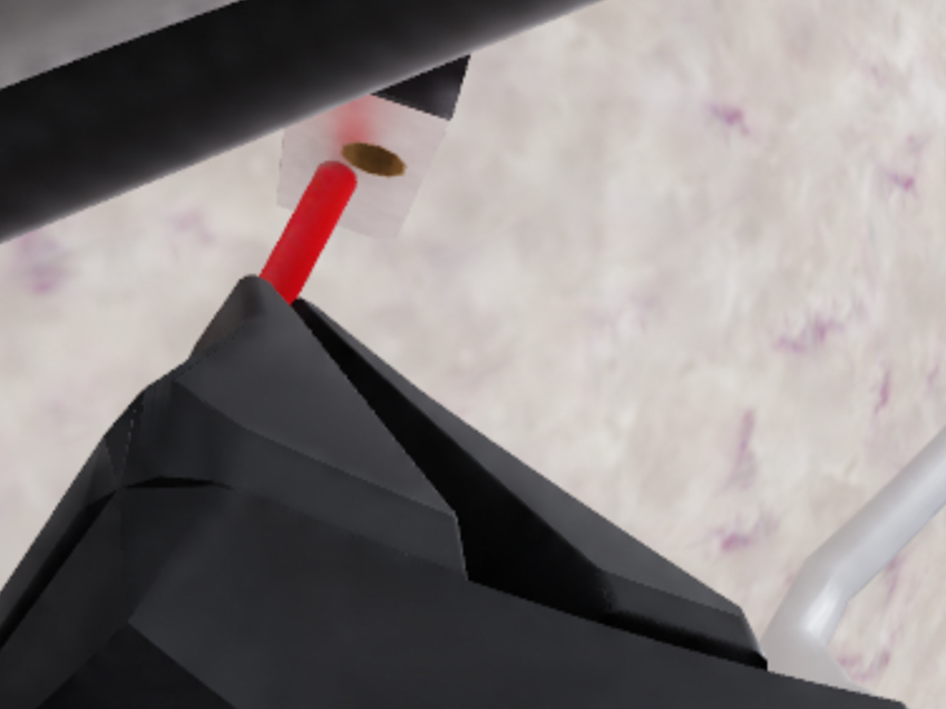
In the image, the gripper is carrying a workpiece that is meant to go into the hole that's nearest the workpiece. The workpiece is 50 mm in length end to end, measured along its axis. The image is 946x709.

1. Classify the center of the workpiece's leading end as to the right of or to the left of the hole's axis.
left
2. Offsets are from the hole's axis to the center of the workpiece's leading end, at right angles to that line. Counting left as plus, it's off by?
3.8 mm
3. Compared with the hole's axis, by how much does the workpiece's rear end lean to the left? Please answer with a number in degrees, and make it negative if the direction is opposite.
8.6
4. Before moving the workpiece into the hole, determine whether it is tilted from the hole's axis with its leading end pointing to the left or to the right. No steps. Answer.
right
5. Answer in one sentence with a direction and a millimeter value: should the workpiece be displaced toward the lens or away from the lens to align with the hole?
It should be displaced 2.7 mm toward the lens.
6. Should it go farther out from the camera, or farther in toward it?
Farther in toward the camera, 2.7 mm.
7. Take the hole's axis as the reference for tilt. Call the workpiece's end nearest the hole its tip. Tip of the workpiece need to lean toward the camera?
No
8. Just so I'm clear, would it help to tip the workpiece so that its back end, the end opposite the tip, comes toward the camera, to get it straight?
Yes
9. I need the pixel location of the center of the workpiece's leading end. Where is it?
x=343, y=165
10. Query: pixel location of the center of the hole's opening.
x=373, y=160
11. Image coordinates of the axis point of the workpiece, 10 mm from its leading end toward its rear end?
x=311, y=226
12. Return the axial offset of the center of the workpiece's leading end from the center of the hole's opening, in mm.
1.1
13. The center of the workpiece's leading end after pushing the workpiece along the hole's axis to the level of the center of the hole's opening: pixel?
x=345, y=159
